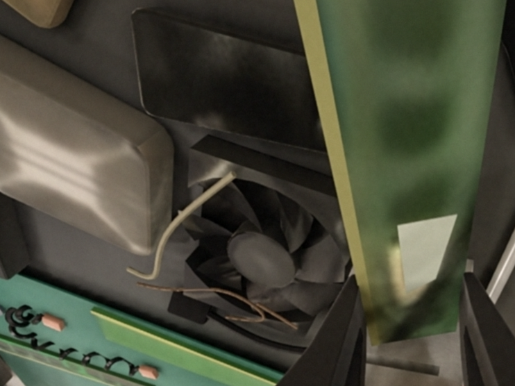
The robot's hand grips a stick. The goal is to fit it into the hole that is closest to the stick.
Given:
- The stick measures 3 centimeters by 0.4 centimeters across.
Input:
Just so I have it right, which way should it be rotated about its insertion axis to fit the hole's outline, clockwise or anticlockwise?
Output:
Clockwise
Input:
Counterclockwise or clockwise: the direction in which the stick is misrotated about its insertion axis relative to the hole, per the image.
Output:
counterclockwise
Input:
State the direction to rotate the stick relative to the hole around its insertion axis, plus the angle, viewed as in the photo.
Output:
clockwise, 20°
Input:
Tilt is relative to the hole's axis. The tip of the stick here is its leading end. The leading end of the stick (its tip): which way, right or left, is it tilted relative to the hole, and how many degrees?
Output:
Right, 5°
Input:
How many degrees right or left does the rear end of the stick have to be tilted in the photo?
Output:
5° right.
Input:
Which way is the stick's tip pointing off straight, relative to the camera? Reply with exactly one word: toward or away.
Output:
away
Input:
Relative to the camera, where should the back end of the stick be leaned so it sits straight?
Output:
Away from the camera
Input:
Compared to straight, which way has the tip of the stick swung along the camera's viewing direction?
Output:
Away from the camera
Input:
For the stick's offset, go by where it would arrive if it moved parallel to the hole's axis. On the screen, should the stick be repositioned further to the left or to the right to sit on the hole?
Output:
It should be repositioned further to the left.
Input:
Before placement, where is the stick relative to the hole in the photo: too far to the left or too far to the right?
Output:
It's too far to the right.
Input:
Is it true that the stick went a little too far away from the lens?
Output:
Yes
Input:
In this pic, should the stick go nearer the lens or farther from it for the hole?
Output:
Nearer
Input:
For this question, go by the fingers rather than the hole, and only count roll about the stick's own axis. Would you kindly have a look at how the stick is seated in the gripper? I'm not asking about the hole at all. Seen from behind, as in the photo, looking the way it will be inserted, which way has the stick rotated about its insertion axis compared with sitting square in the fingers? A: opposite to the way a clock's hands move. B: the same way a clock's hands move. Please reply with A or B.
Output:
A
